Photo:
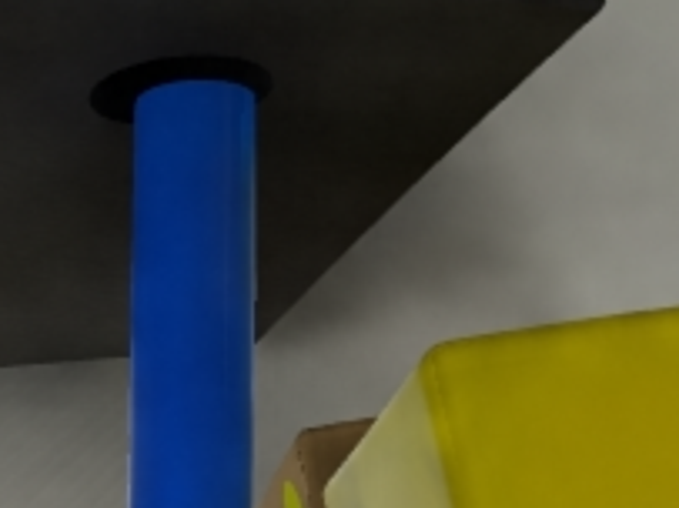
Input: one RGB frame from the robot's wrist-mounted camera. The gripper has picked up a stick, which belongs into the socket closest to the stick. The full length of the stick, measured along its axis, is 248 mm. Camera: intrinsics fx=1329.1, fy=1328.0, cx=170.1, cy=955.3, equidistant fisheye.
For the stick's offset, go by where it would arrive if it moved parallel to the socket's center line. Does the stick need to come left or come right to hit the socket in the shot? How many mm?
Left, 0.9 mm
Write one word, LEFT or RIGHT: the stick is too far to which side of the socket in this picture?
RIGHT
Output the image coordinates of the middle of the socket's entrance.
(181, 91)
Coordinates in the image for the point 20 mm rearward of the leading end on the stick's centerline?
(196, 369)
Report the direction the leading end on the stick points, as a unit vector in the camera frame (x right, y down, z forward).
[0.00, -0.97, -0.23]
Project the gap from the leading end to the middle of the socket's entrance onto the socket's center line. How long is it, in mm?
0.6 mm
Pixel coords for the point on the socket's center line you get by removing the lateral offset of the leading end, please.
(182, 99)
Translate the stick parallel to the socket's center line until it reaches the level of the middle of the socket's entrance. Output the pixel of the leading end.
(194, 90)
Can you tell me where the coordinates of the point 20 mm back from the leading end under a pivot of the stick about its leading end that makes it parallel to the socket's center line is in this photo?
(229, 366)
